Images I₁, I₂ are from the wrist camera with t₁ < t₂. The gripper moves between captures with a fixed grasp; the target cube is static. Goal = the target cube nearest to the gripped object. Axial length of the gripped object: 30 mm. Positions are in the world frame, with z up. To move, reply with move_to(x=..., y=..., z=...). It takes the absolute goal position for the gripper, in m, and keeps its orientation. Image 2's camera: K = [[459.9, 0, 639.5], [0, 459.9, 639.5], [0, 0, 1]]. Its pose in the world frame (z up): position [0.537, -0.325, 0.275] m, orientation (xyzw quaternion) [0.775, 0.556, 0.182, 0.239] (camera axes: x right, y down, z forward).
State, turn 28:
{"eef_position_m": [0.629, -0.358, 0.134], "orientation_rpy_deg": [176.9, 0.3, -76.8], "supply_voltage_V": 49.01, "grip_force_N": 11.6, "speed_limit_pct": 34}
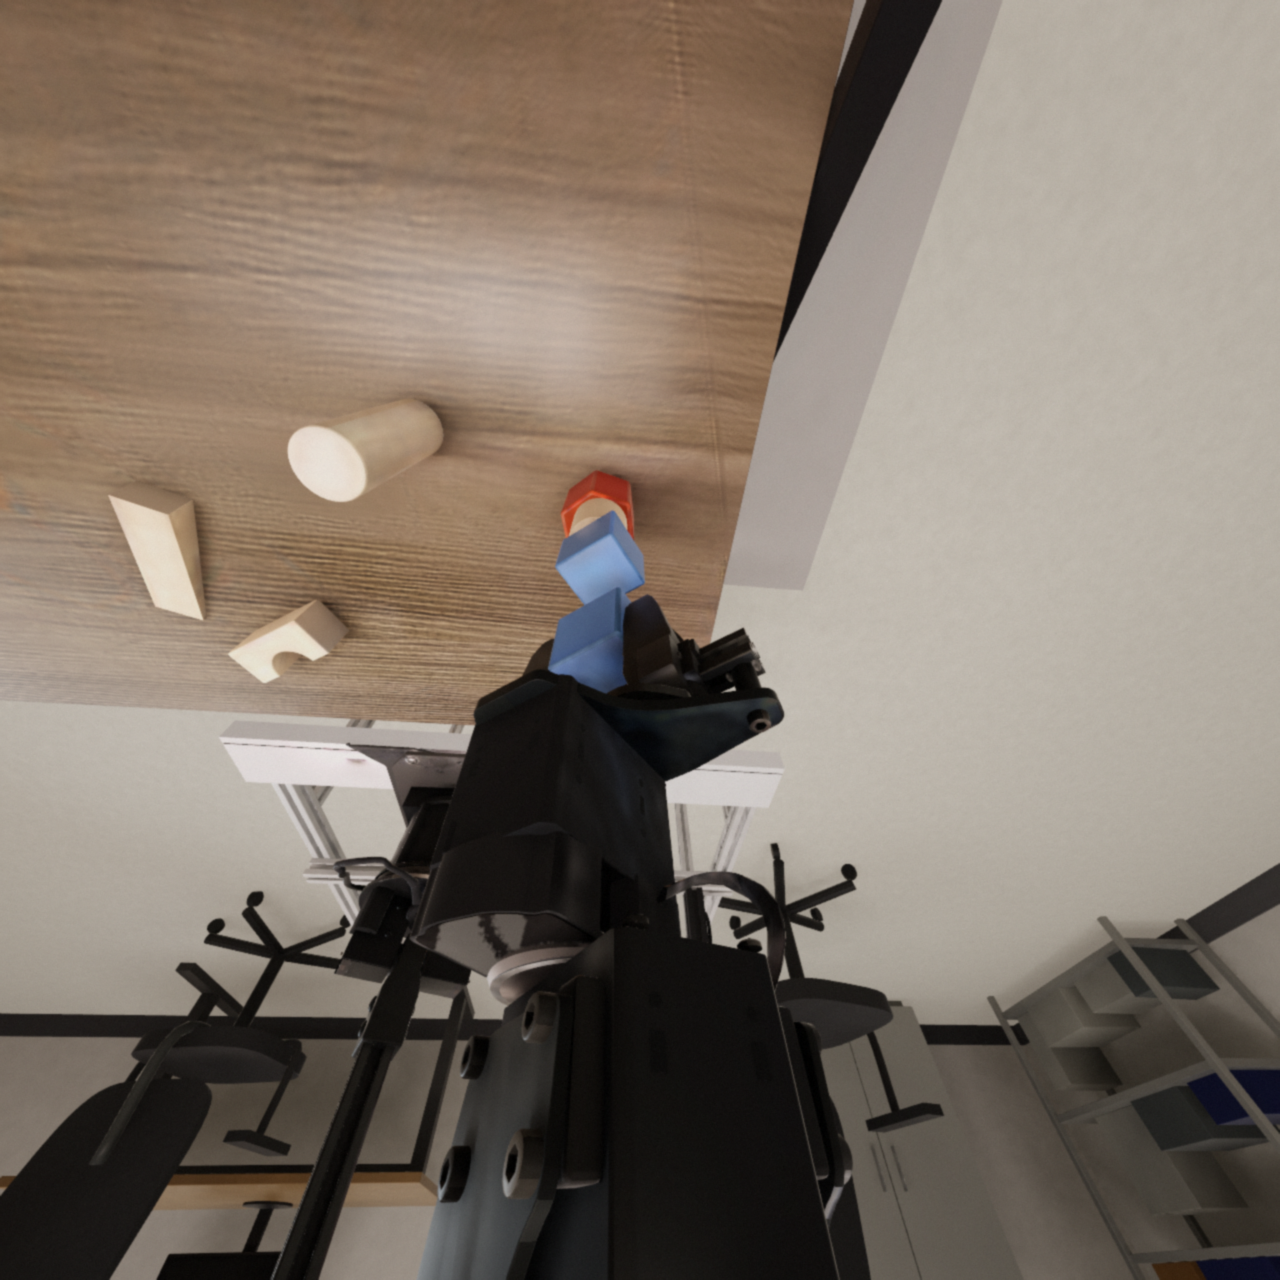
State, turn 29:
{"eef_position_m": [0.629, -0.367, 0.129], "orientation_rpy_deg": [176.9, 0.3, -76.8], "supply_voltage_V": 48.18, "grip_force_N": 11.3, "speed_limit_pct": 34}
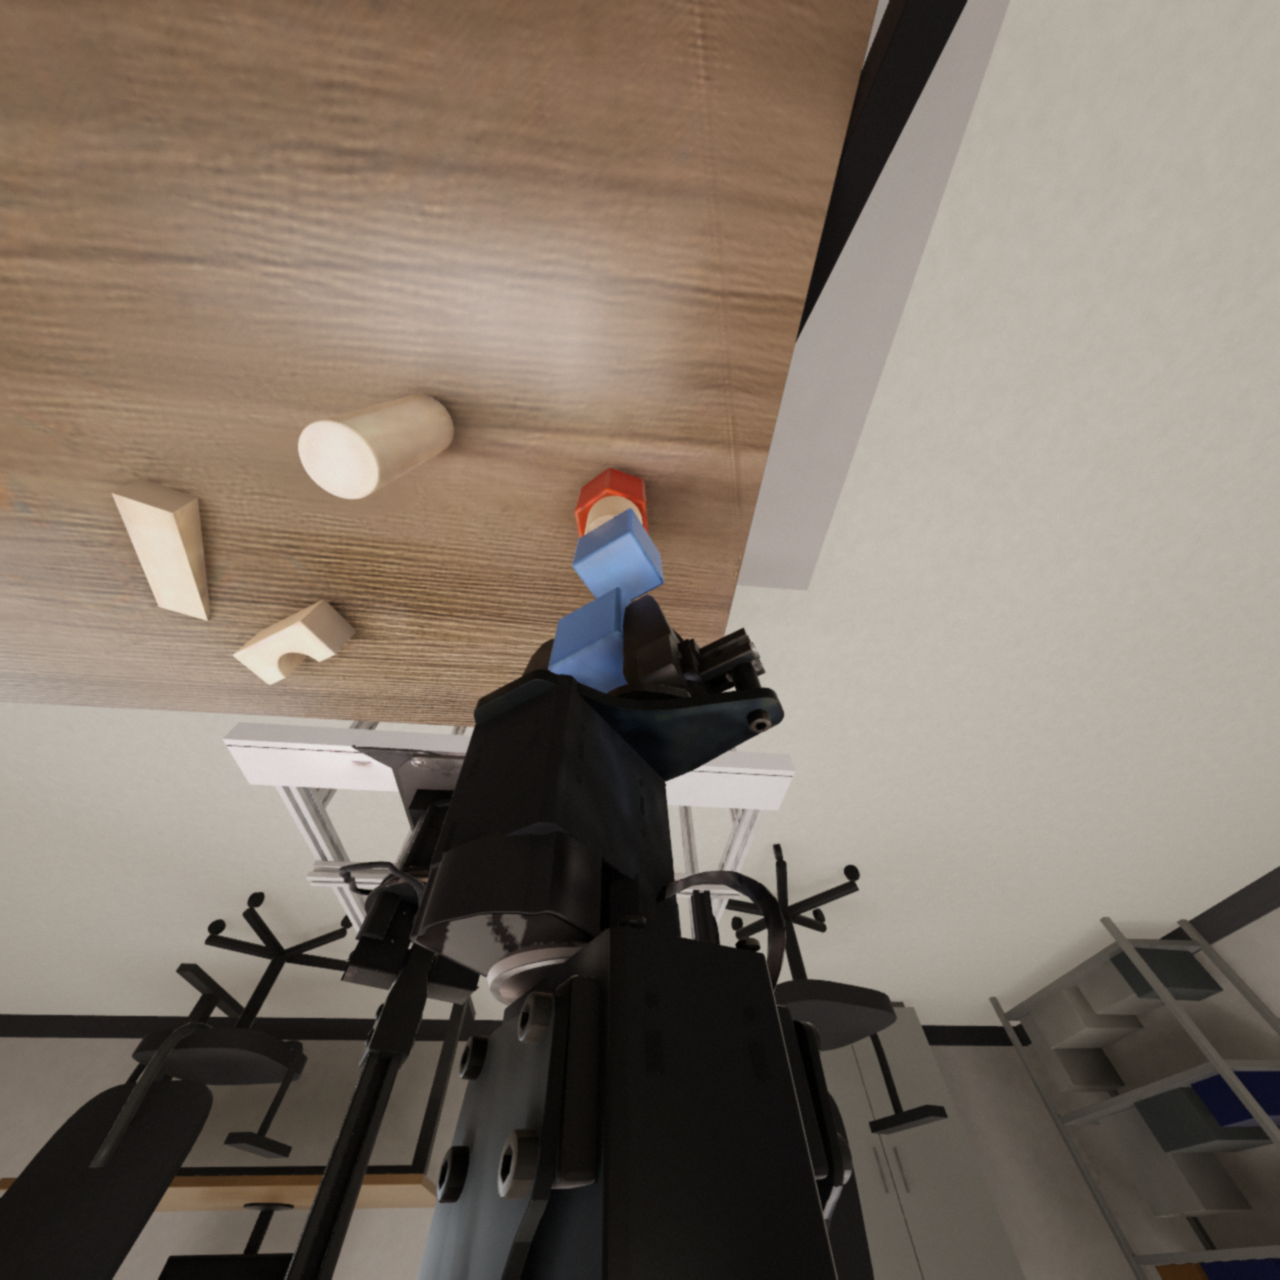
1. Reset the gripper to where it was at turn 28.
move_to(x=0.629, y=-0.358, z=0.134)

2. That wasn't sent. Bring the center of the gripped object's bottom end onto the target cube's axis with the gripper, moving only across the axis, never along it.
move_to(x=0.619, y=-0.360, z=0.129)

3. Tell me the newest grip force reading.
11.3 N
